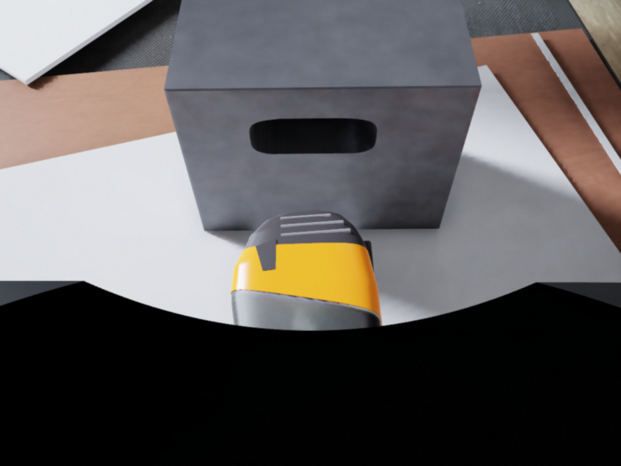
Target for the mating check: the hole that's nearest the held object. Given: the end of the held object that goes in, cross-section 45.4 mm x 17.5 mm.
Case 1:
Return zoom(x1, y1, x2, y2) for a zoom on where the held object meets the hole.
zoom(150, 50, 470, 370)
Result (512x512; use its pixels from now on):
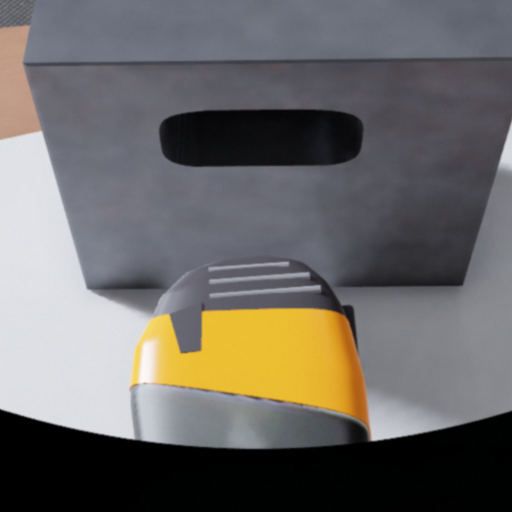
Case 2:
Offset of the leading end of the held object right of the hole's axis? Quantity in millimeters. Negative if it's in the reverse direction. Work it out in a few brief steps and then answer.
Leading end at (247, 273), hole at (261, 138)
Gap along the axis ≈ 35.1 mm
Pushed straight in, it lands at (247, 150)
Its miss has a component of 13.6 px left
Scale that way ≈ 4.34 px/mm
Offset = 13.6 / 4.34 = 3.1 mm
Final answer: -3.1
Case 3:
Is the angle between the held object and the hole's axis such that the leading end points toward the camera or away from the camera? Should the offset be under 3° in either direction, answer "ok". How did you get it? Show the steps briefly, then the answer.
Leading end at (247, 273)
30 mm back along its center line: (249, 399)
If it were straight, that would be at (247, 400)
The difference has a component of 1.4 px toward the camera
At about 2.44 px/mm, that's 1.4 / 2.44 = 0.6 mm
Its tail end leans asin(0.6 / 30) = 1° that way, so its leading end points away from the camera
Final answer: ok
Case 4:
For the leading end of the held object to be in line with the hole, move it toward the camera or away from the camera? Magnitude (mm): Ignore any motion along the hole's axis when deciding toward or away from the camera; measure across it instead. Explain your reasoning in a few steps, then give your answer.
Leading end at (247, 273), hole at (261, 138)
Gap along the axis ≈ 35.1 mm
Pushed straight in, it lands at (247, 150)
Its miss has a component of 11.7 px away from the camera
Scale that way ≈ 3.02 px/mm
Offset = 11.7 / 3.02 = 3.9 mm
Final answer: 3.9 mm toward
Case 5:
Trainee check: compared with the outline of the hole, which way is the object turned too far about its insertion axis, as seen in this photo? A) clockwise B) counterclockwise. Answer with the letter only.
B
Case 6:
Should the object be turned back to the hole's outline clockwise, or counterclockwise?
clockwise
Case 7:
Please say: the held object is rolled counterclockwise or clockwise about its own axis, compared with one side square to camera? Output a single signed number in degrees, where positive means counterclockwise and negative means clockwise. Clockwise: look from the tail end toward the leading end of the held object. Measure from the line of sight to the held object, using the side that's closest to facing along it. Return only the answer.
9
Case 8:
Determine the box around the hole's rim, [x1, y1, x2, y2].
[159, 109, 363, 166]
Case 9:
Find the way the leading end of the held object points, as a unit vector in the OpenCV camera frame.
[-0.02, -0.81, 0.58]
